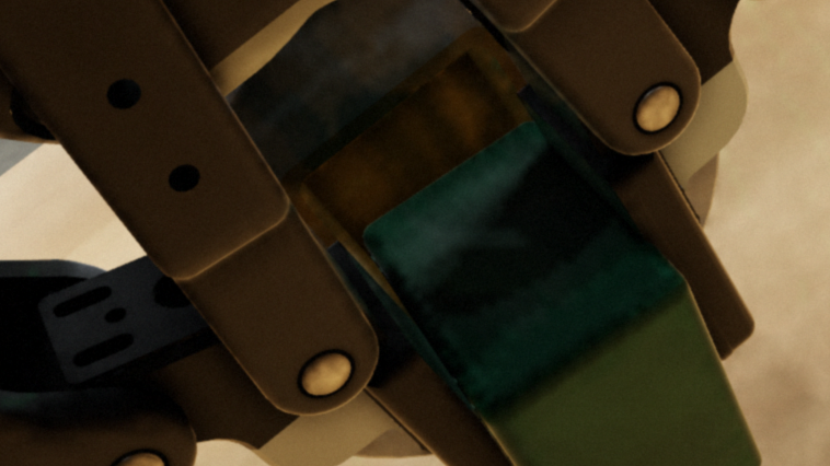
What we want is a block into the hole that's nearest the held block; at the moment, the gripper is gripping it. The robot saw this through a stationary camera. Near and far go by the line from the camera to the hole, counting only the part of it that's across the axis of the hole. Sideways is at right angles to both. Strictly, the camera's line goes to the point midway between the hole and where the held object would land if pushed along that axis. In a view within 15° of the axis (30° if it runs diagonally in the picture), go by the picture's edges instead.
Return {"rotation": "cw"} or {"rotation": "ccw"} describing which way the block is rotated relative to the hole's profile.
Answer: {"rotation": "cw"}
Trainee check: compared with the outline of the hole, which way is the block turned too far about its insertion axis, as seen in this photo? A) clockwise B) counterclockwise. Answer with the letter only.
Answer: A
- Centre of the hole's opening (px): (473, 222)
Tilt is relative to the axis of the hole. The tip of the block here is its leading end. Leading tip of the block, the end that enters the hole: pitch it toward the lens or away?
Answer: Away
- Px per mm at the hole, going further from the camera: 6.1
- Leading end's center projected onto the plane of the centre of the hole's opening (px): (490, 255)
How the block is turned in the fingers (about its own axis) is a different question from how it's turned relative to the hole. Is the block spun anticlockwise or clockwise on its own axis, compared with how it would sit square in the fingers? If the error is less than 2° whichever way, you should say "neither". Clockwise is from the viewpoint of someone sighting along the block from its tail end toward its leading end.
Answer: Clockwise
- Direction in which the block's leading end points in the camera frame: [-0.48, -0.54, 0.69]
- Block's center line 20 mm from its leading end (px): (573, 360)
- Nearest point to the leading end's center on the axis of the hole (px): (483, 234)
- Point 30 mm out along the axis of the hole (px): (578, 347)
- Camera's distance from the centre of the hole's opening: 17.7 cm
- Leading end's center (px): (500, 267)
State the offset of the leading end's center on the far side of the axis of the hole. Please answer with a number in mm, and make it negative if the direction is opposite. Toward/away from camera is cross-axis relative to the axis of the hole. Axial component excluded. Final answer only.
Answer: 6
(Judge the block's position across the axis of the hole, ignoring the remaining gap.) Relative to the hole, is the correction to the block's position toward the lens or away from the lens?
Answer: Toward the lens
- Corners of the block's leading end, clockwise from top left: (353, 227), (530, 110), (624, 300), (474, 404)
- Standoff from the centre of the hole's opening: 3 mm
